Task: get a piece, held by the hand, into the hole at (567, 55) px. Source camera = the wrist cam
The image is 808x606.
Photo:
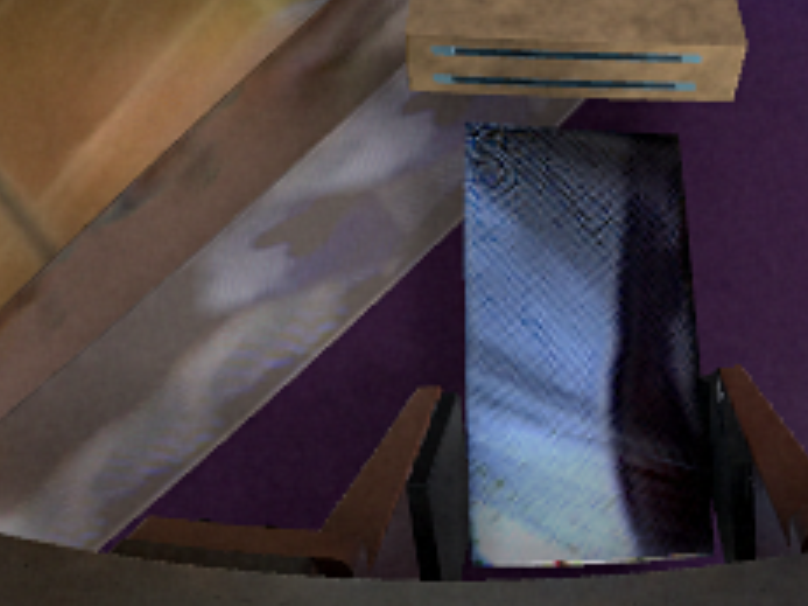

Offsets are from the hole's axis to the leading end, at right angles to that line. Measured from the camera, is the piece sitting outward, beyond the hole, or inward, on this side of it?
Outward

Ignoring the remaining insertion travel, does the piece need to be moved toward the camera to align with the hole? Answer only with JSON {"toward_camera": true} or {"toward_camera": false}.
{"toward_camera": true}

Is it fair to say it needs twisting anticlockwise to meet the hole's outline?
Yes

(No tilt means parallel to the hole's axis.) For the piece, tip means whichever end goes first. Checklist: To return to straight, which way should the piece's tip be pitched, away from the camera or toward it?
The tip should be pitched 12° away from the camera.

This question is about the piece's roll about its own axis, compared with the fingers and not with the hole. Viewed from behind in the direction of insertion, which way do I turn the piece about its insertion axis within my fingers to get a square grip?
Anticlockwise
